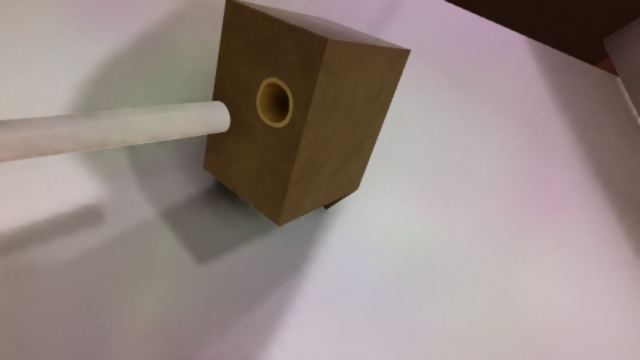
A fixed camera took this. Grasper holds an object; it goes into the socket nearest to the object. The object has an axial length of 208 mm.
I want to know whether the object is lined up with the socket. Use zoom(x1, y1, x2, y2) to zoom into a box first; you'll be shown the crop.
zoom(140, 0, 330, 190)
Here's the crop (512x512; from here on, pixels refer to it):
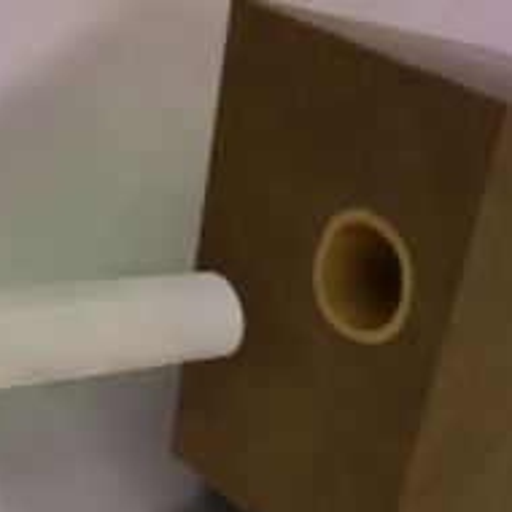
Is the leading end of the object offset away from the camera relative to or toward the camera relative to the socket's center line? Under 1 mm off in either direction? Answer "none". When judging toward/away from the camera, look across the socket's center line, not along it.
Away
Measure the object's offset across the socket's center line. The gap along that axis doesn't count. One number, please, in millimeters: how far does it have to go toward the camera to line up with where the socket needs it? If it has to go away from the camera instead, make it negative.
+2.9 mm
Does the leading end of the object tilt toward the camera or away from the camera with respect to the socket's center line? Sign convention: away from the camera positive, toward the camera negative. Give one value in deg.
0
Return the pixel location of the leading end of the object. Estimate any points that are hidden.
(216, 313)
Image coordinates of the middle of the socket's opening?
(360, 278)
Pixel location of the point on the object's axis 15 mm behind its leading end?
(66, 330)
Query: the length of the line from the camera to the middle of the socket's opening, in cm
10.3 cm
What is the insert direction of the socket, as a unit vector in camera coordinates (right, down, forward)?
[0.60, -0.23, 0.77]
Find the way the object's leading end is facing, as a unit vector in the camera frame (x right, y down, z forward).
[0.60, -0.23, 0.77]
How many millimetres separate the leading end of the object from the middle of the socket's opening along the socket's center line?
16.7 mm
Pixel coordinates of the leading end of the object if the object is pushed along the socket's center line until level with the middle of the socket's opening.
(343, 299)
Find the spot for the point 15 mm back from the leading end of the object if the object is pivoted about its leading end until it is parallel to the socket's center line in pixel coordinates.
(67, 330)
